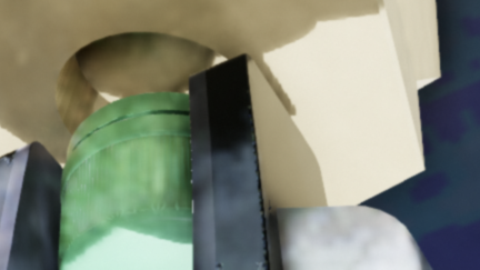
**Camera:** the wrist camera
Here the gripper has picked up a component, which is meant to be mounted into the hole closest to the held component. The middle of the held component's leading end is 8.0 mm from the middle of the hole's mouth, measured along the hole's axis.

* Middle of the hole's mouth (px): [157, 111]
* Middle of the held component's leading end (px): [161, 158]
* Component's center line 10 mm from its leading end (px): [163, 219]
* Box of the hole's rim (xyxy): [56, 32, 261, 178]
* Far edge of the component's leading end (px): [149, 215]
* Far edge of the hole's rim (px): [143, 175]
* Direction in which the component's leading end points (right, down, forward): [-0.02, -0.68, 0.73]
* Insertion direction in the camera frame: [0.16, -0.68, 0.72]
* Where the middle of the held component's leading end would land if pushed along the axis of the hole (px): [170, 114]
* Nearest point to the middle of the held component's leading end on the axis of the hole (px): [147, 154]

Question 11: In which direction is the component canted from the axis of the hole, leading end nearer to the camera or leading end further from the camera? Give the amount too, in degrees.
2° further

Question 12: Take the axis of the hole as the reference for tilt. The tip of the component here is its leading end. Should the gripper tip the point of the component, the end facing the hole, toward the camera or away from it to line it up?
Toward the camera

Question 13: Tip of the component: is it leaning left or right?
Left.

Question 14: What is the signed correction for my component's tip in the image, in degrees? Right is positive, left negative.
10°

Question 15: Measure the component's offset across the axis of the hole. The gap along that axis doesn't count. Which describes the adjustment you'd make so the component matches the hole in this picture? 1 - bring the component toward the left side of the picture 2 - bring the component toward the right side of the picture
1

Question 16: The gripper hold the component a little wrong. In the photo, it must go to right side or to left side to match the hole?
Left side
